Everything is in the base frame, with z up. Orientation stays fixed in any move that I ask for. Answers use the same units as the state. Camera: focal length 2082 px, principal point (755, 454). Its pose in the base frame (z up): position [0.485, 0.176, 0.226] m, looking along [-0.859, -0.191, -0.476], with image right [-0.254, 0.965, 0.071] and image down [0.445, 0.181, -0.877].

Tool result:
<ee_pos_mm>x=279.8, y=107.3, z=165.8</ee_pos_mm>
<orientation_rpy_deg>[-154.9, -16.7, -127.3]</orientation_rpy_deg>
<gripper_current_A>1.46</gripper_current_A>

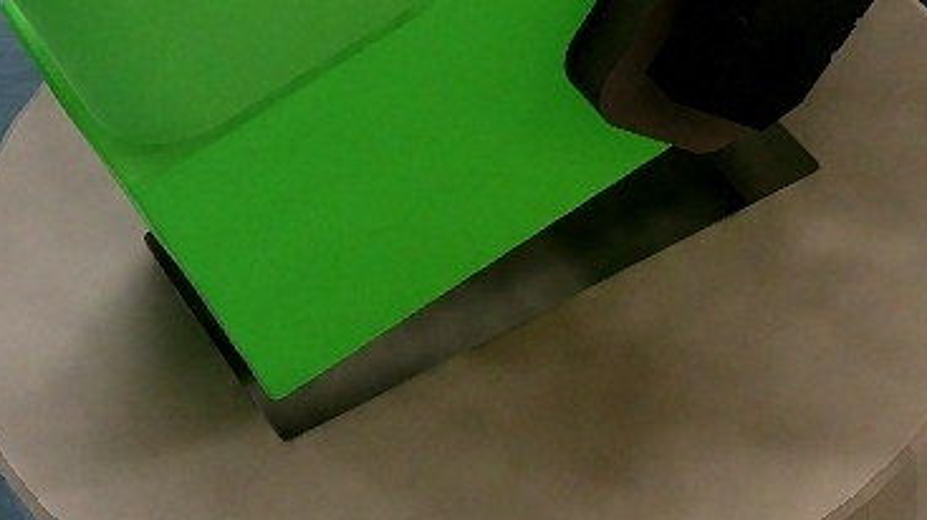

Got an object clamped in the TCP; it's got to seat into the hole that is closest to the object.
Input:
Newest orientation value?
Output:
[-154.9, -16.7, -127.3]
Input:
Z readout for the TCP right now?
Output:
165.8 mm
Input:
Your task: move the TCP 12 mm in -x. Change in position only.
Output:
x=-12.0, y=0.0, z=0.0
